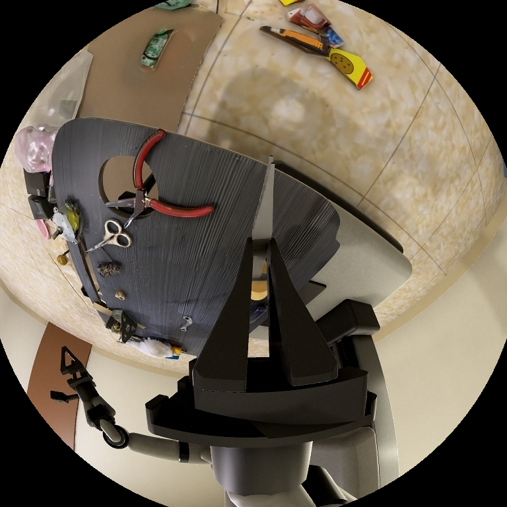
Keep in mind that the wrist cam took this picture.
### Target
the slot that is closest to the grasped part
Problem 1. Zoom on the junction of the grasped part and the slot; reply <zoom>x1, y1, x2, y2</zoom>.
<zoom>210, 220, 310, 320</zoom>
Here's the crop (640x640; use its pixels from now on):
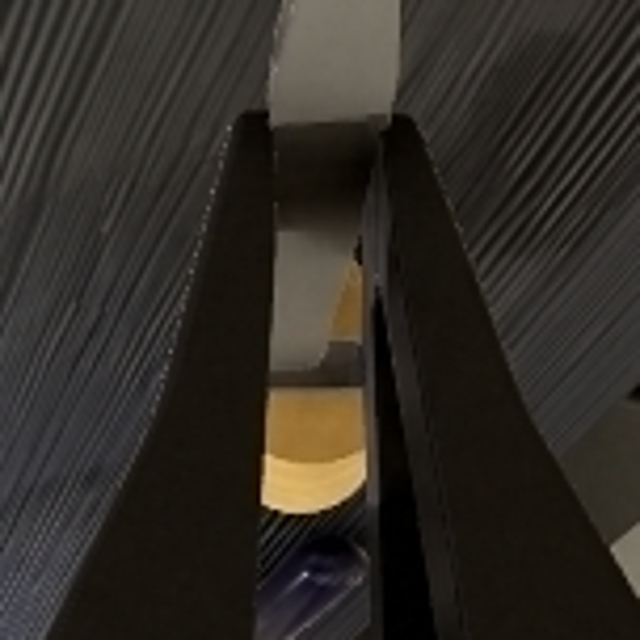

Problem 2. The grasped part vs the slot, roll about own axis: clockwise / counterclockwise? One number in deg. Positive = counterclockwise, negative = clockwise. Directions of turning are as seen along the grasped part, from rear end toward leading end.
2

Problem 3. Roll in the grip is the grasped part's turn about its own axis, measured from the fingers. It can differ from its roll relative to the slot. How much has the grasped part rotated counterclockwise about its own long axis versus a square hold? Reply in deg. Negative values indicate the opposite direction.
2

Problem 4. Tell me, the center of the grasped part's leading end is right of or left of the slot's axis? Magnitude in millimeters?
Left, 2.8 mm

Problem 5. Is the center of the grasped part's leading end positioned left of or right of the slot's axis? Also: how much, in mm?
Left, 2.8 mm

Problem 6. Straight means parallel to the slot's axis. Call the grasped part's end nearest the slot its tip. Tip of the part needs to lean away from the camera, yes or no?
Yes

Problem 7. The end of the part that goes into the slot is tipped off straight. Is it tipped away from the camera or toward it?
toward

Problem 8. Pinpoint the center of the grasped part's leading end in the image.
[291, 359]

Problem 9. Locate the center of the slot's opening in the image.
[310, 365]

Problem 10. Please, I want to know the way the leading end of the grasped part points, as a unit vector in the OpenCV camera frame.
[-0.04, 0.46, 0.89]

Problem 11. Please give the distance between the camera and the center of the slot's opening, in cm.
16.2 cm

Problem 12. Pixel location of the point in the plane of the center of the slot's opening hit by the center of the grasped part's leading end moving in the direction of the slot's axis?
[290, 360]

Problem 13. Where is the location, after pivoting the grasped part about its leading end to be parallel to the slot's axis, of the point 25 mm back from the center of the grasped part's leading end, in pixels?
[297, 301]

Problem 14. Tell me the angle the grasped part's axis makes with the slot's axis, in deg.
4°
